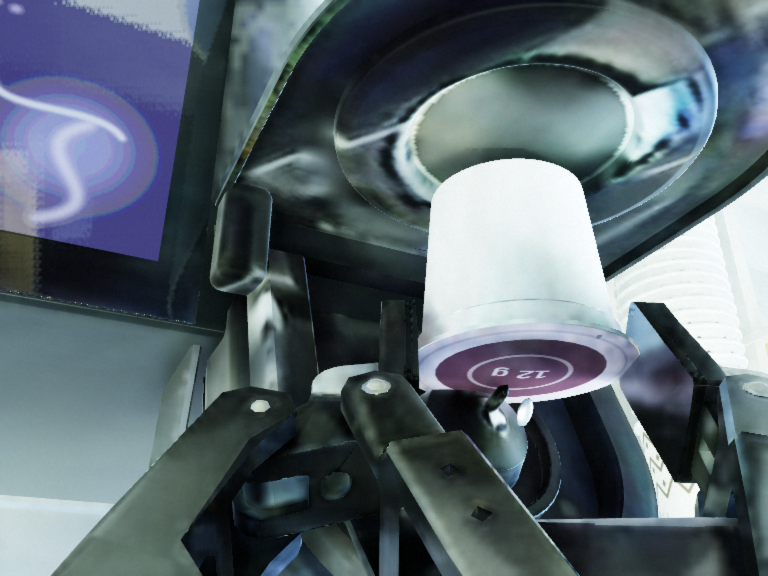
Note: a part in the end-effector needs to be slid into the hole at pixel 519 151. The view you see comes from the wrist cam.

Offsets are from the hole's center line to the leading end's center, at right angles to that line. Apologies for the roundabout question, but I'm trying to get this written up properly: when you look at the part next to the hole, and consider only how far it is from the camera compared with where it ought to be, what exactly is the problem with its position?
It's too far from the camera

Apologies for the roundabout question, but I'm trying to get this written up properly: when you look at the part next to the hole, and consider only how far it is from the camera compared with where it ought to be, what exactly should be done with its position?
Move it closer to the camera

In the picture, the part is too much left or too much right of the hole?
Too much left

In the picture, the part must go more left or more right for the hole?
More right
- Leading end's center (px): (505, 200)
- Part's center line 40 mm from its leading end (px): (518, 352)
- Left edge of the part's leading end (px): (431, 208)
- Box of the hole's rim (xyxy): [400, 66, 644, 215]
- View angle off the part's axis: 58°
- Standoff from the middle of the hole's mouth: 3 mm
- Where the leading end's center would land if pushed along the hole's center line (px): (504, 191)
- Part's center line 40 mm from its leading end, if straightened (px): (519, 351)
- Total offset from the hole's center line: 16 mm
